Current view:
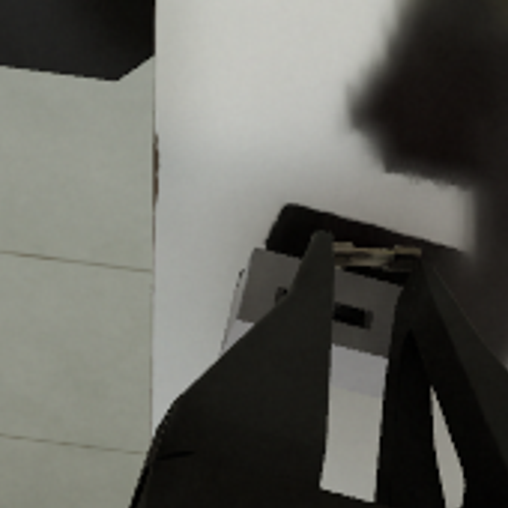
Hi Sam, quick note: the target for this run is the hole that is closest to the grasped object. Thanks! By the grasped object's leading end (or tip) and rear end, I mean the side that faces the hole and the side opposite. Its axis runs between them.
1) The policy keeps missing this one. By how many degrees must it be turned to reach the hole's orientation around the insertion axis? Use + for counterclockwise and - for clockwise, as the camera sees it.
-12°
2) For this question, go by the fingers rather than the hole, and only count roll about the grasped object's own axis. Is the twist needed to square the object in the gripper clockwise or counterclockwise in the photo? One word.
clockwise
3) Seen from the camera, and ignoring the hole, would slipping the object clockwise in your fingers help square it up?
Yes
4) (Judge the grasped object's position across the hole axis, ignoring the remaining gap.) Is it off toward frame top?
No
